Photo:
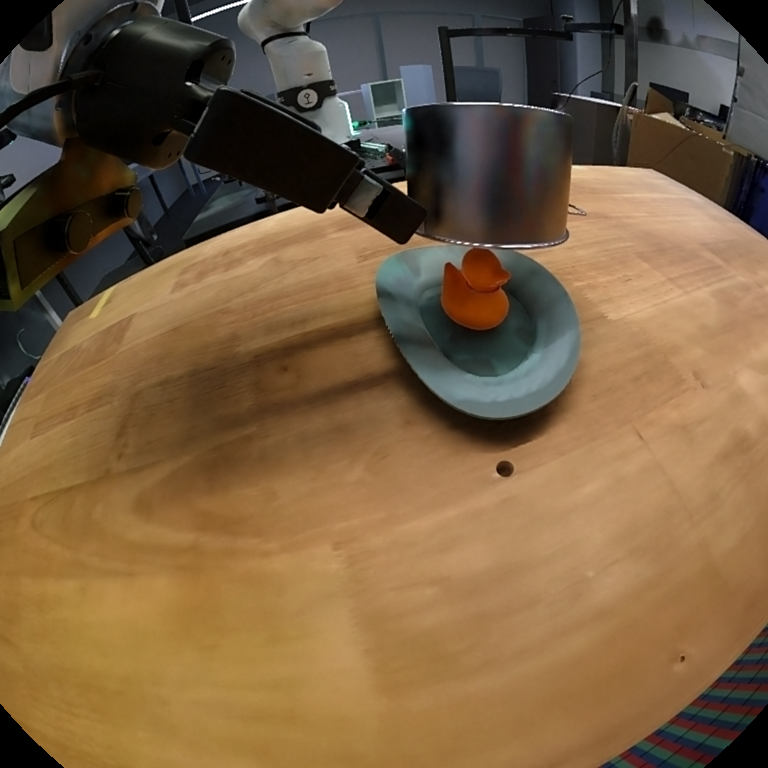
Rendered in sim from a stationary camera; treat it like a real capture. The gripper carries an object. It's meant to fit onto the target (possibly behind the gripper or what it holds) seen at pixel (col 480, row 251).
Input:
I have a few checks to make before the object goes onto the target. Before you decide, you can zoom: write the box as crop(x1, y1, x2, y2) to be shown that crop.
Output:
crop(370, 100, 630, 360)
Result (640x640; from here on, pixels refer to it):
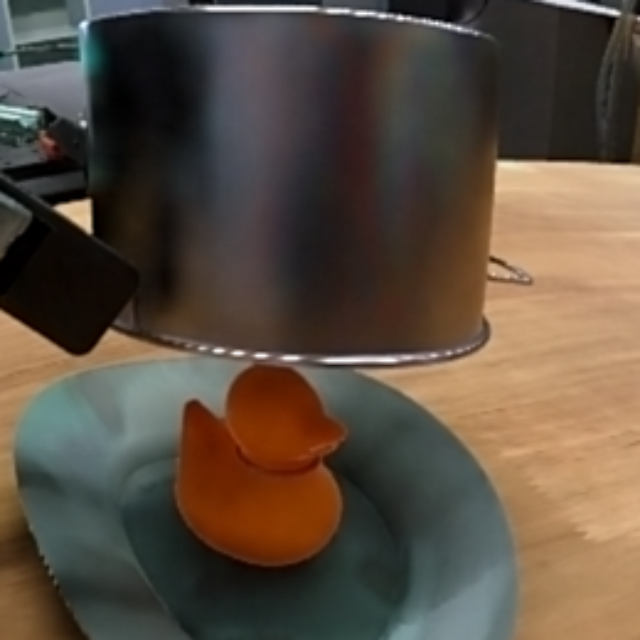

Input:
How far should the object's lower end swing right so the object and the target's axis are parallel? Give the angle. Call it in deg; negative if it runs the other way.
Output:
1

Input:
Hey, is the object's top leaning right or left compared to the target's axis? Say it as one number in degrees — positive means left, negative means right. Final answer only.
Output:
-1

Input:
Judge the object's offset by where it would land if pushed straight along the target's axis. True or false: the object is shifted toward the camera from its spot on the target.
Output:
False

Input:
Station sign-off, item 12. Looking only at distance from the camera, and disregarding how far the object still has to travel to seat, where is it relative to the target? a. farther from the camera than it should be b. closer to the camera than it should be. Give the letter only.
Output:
a

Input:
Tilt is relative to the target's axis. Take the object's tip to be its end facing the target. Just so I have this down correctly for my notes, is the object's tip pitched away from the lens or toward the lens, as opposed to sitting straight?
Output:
Toward

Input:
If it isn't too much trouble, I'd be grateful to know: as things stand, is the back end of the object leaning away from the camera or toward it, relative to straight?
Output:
Away

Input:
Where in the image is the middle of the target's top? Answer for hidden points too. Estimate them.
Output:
[271, 371]

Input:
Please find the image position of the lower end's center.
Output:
[289, 303]

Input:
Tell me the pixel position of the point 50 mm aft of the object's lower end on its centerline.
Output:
[289, 97]

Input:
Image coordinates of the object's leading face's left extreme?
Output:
[89, 297]

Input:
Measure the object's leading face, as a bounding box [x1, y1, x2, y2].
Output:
[87, 261, 490, 371]

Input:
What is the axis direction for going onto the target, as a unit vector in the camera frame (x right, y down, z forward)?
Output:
[0.15, 0.64, 0.75]

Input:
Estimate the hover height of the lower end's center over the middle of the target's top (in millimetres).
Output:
13.2 mm

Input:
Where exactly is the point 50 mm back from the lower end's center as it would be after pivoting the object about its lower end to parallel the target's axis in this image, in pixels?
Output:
[286, 100]

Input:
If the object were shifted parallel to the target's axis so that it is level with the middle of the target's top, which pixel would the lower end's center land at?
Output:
[288, 352]

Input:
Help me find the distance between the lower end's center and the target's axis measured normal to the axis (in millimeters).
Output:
11.7 mm
